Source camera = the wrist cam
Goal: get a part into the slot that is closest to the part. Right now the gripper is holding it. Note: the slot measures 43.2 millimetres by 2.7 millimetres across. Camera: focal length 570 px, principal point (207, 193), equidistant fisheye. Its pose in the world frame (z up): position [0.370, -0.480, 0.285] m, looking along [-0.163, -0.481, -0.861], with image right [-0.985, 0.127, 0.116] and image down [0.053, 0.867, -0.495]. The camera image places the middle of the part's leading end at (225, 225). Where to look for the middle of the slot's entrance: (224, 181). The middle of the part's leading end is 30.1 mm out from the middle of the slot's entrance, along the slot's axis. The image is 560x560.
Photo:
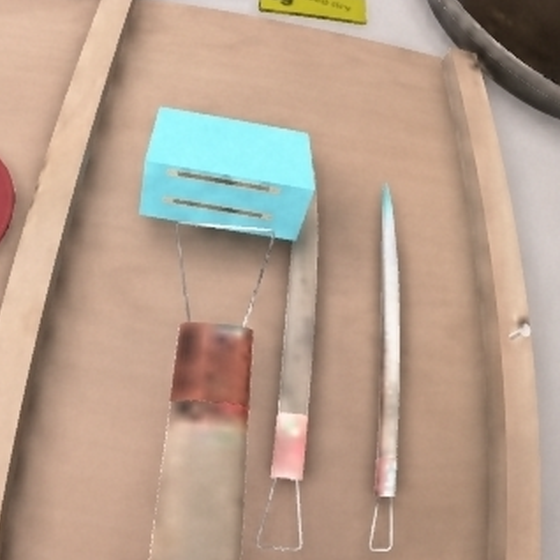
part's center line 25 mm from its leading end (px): (221, 275)
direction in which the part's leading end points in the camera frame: [0.09, -0.75, 0.66]
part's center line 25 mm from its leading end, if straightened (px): (222, 269)
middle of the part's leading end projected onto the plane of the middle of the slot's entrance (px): (229, 181)

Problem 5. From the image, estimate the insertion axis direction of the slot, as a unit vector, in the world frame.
[-0.23, -0.91, -0.34]

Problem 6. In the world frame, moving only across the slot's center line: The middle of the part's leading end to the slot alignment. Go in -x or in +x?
+x

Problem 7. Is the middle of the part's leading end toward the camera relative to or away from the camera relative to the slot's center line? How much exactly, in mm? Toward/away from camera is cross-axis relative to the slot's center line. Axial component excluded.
0.4 mm toward

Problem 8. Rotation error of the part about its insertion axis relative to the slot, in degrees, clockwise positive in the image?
-7

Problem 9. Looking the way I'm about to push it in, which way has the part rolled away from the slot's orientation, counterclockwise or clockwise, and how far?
Counterclockwise, 7°.

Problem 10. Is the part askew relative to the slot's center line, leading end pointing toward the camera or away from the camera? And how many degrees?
9 deg toward

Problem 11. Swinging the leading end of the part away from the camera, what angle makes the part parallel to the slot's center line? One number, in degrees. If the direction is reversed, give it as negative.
+9
